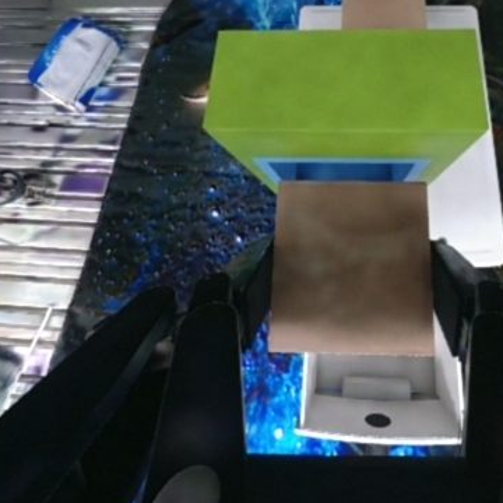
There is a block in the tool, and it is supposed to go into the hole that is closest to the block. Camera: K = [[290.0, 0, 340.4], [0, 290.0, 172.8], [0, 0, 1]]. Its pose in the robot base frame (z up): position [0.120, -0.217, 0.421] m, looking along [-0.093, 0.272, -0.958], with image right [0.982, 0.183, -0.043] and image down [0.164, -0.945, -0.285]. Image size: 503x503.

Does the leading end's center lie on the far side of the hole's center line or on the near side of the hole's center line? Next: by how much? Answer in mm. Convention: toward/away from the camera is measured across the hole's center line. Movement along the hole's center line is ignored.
Can't tell exactly from this view: probably between 7 mm to the near side and 5 mm to the far side. A closer look or another angle would help.

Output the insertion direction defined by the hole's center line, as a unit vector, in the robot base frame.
[-0.17, 0.99, 0.00]

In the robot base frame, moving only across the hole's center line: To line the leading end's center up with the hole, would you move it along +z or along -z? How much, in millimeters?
Hard to tell from this view: somewhere between 13 mm -z and 2 mm -z. I'd look again from closer, or from another side.

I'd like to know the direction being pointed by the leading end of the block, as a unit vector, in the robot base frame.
[-0.17, 0.98, 0.08]

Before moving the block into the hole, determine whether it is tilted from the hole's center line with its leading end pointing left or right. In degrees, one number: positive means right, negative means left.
0

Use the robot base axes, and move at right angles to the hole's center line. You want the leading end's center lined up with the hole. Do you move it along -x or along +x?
-x

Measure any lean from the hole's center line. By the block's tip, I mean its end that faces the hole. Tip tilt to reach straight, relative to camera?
5° away from the camera.

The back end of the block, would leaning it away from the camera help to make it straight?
No

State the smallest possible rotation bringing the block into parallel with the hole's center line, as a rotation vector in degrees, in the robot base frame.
[-5, -1, 0]
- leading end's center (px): [351, 192]
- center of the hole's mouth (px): [342, 182]
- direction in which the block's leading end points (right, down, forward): [0.01, -0.98, 0.21]
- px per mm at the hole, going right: 2.0
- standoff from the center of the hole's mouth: 5 mm
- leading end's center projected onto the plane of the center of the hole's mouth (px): [351, 181]
